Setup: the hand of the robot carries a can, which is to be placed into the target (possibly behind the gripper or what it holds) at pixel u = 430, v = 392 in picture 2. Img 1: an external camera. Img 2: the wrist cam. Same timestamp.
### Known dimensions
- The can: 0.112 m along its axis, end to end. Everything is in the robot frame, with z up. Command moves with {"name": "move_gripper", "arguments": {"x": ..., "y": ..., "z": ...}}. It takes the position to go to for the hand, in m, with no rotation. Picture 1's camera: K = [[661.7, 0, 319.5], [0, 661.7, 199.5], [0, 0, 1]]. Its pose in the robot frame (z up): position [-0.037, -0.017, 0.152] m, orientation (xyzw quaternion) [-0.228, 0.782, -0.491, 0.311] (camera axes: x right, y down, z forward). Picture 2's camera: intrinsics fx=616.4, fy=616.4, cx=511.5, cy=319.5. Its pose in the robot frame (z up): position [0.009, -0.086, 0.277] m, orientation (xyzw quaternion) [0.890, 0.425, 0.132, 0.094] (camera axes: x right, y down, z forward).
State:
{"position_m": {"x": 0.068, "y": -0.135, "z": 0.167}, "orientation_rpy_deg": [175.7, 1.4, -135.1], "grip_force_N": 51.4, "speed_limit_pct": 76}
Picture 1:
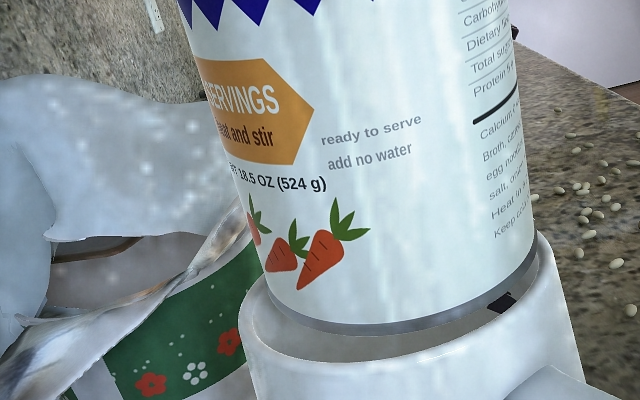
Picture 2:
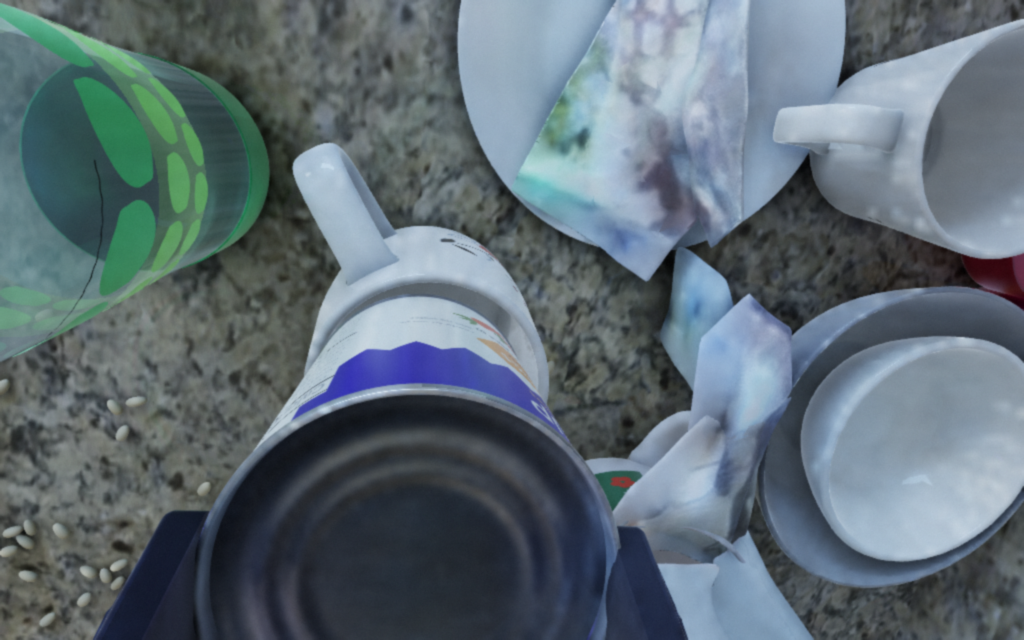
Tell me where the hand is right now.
{"x": 0.068, "y": -0.135, "z": 0.167}

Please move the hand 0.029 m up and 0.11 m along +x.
{"name": "move_gripper", "arguments": {"x": 0.178, "y": -0.135, "z": 0.196}}

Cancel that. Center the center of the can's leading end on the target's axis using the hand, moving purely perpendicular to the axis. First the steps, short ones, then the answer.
Now at {"x": 0.068, "y": -0.135, "z": 0.167}
Move by {"x": 0.003, "y": 0.003, "z": 0.000}
x: 0.068 + 0.003 = 0.071
y: -0.135 + 0.003 = -0.132
z: 0.167 + 0.000 = 0.167
Answer: {"name": "move_gripper", "arguments": {"x": 0.071, "y": -0.132, "z": 0.167}}
